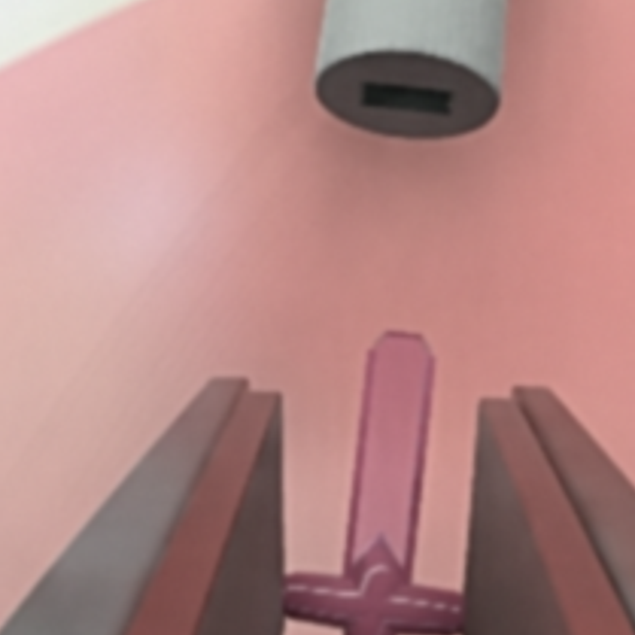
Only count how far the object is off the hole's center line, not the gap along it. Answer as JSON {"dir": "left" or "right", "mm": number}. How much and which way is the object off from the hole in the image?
{"dir": "right", "mm": 2}
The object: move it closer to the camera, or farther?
Farther
